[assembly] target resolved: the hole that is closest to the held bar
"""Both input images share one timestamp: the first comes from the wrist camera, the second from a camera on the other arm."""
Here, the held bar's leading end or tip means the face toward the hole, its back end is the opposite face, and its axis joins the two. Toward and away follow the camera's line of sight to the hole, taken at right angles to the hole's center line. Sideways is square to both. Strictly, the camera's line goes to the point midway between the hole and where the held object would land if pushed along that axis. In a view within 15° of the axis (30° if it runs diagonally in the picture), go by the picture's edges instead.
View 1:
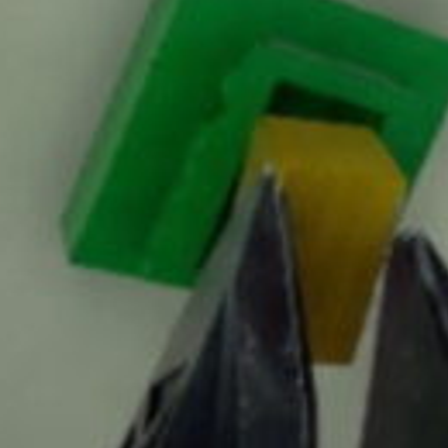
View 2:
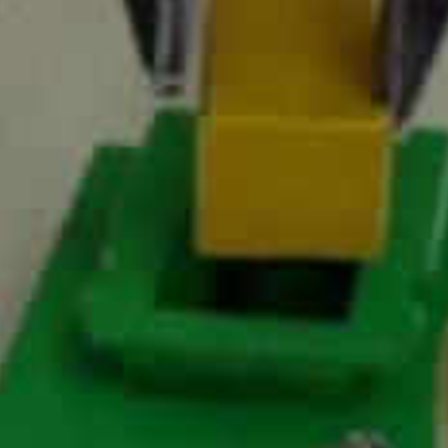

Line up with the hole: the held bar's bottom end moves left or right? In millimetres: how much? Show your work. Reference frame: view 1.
Leading end at [292, 210], hole at [294, 189]
Gap along the axis ≈ 3.8 mm
Pushed straight in, it lands at [283, 197]
Its miss has a component of 13.4 px left
Scale that way ≈ 7.66 px/mm
Offset = 13.4 / 7.66 = 1.7 mm
=> right, 1.7 mm
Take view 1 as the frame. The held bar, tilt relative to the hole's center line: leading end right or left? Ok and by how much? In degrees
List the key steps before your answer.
Leading end at [292, 210]
10 mm back along its center line: [310, 252]
If it were straight, that would be at [318, 248]
The difference has a component of 8.2 px left
At about 8.49 px/mm, that's 8.2 / 8.49 = 1.0 mm
Its back end leans asin(1.0 / 10) = 6° that way, so its leading end points right
=> right, 6°
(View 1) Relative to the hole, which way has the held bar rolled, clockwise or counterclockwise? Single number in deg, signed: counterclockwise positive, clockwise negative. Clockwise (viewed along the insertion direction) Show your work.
Across its leading end, its midline runs from [232, 204] to [349, 215]
Matched to the hole, that would run from [236, 194] to [345, 225]
So it's rolled about 10° counterclockwise
=> 10
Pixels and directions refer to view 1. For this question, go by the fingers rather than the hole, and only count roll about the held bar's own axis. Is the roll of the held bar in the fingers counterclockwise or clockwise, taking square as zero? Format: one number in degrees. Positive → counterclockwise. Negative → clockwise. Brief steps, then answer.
Across its leading end, its midline runs from [232, 204] to [349, 215]
Square in the fingers, that would run from [235, 197] to [346, 222]
So it's rolled about 8° counterclockwise
=> 8
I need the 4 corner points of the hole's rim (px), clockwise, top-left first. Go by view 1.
[276, 77], [390, 113], [310, 293], [194, 269]
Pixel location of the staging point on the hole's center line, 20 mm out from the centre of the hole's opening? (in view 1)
[348, 266]
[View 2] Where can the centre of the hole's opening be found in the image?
[275, 221]
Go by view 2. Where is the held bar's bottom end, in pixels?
[288, 180]
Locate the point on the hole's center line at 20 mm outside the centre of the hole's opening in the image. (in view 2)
[266, 37]
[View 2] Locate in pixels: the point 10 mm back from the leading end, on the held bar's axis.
[293, 86]
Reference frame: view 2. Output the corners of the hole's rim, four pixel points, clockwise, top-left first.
[211, 128], [391, 142], [348, 325], [146, 309]
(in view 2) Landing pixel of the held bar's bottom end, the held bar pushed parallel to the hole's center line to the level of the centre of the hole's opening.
[289, 213]
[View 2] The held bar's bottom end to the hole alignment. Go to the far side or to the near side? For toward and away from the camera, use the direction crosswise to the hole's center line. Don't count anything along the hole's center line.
near side
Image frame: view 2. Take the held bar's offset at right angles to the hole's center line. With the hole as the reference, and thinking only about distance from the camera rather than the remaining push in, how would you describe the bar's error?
Further from the camera than the target
